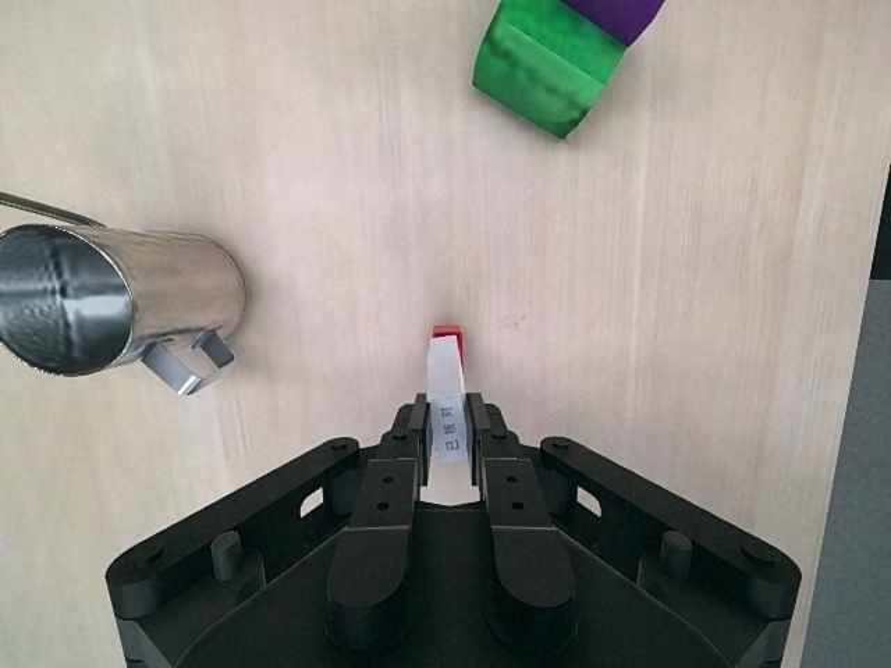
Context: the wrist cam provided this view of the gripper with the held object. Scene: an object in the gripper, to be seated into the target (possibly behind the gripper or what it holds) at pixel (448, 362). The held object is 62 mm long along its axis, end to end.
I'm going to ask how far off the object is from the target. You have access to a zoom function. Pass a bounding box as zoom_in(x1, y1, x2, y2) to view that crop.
zoom_in(360, 280, 530, 450)
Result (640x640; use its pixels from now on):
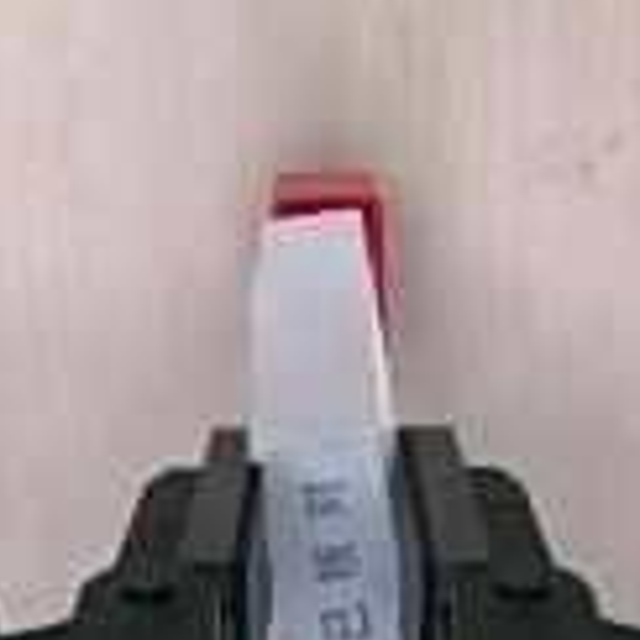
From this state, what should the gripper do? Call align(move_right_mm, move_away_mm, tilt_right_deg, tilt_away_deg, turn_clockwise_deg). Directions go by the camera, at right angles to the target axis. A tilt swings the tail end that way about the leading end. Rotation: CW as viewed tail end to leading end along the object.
align(0.3, 0.4, 1, -11, 8)
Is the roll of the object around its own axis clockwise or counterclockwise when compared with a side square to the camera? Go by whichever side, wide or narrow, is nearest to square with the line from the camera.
counterclockwise
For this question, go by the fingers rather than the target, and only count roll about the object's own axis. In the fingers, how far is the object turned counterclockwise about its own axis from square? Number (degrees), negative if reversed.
9
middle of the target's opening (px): (329, 310)
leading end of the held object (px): (328, 315)
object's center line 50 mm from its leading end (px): (334, 506)
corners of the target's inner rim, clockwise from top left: (277, 203), (377, 200), (380, 415), (283, 417)
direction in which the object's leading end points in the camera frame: [-0.01, -0.38, 0.92]
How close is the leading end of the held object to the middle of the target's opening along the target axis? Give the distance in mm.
Hard to tell at this size: roughly 0 to 14 mm. A closer look would help.
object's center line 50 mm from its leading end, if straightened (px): (335, 434)
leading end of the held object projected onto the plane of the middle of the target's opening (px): (327, 308)
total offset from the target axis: 0.5 mm
